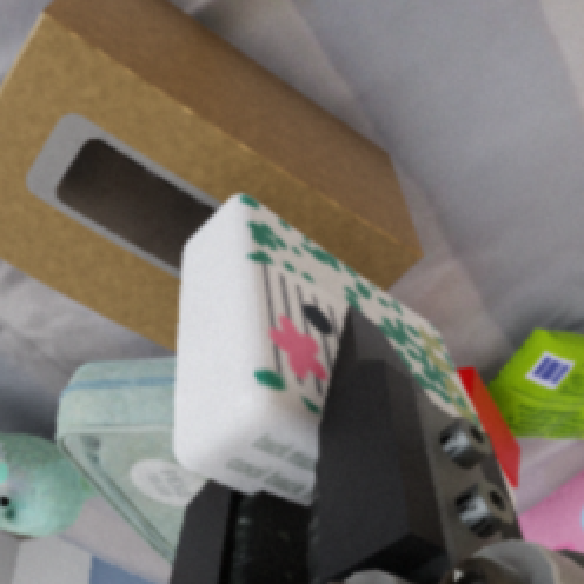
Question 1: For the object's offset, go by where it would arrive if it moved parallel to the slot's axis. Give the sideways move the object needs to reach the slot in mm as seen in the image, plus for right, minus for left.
-29.6 mm
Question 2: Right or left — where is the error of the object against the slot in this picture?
Right
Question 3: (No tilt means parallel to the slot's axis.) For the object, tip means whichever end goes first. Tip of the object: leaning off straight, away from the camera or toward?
Away
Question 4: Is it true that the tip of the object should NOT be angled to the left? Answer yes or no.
yes
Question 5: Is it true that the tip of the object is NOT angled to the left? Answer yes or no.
no
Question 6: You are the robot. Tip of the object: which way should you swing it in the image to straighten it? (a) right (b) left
a
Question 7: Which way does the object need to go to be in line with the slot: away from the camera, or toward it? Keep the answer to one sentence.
It needs to go away from the camera.
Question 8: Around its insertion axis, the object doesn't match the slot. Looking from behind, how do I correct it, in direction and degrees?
Counter-clockwise by 6°
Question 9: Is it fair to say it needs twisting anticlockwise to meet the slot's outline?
Yes
